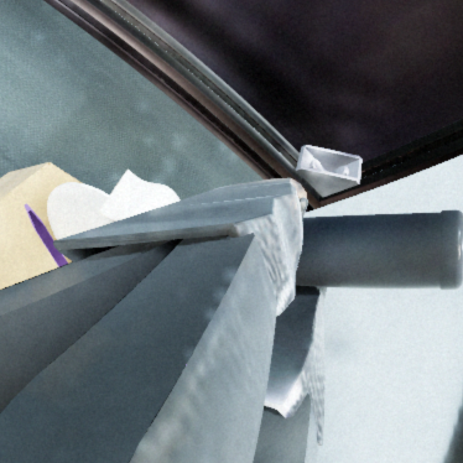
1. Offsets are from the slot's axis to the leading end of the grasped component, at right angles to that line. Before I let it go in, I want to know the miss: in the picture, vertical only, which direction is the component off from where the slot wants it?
Up

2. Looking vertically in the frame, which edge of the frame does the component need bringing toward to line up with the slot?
The bottom edge

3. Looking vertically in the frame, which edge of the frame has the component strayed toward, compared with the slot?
The top edge

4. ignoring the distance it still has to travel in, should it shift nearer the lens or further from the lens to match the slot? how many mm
further from the lens, 1 mm

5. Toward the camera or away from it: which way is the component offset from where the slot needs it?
Toward
